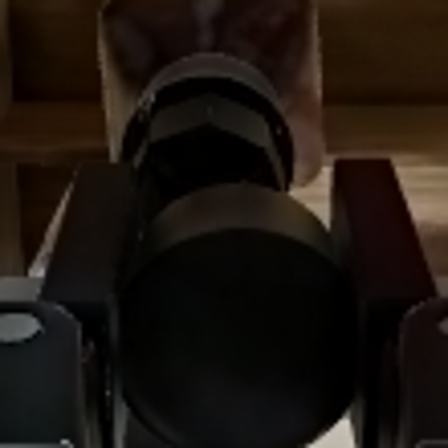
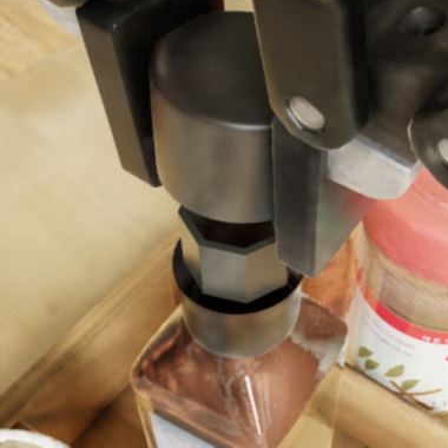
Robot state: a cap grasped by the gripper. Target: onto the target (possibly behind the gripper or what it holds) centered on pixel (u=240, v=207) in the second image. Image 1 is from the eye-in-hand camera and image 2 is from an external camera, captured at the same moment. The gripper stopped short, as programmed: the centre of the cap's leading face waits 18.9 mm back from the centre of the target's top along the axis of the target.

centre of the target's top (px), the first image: (206, 199)
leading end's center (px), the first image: (236, 287)
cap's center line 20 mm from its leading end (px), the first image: (238, 354)
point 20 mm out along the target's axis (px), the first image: (201, 259)
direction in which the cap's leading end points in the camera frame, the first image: [-0.01, -0.10, 1.00]
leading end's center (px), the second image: (242, 162)
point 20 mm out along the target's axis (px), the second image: (237, 131)
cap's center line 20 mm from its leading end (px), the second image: (248, 63)
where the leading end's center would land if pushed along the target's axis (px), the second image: (244, 232)
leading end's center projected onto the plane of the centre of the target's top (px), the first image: (236, 228)

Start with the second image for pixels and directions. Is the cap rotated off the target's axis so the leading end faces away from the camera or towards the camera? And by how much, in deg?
towards, 4°

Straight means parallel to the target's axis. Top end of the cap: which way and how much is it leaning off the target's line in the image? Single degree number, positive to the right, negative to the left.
4°

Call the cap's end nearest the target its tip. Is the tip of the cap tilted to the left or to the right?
The tip is tilted to the left.

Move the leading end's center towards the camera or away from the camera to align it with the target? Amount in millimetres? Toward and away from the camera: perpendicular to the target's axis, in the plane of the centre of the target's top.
away, 6 mm

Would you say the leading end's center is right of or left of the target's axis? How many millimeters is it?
right, 1 mm

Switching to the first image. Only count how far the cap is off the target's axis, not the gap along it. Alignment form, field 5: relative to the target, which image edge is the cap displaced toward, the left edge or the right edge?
Right edge

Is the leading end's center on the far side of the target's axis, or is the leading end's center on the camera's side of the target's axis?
far side

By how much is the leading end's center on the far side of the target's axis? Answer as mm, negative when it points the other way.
+4
